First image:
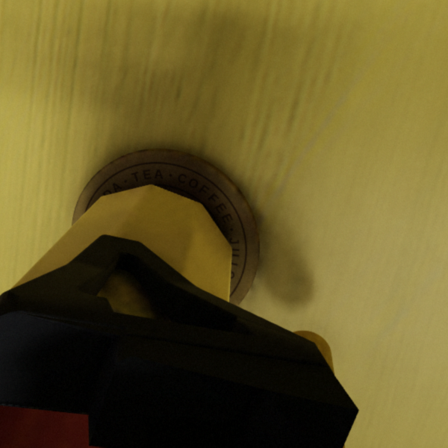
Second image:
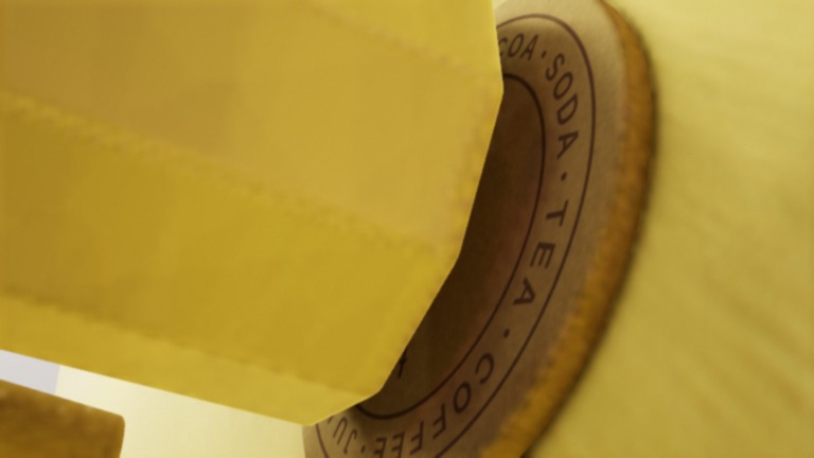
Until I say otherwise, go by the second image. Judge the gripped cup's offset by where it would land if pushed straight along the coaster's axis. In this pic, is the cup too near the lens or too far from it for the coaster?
Too far
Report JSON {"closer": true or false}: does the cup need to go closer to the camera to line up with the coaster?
{"closer": true}
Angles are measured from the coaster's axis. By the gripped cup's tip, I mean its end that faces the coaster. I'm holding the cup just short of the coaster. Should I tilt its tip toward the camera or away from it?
Away from the camera.
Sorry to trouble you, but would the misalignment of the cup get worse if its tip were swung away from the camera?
No
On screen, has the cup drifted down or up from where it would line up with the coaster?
Up
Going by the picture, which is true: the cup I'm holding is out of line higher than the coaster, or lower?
higher
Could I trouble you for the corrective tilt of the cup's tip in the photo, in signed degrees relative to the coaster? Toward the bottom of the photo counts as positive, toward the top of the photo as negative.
+4°
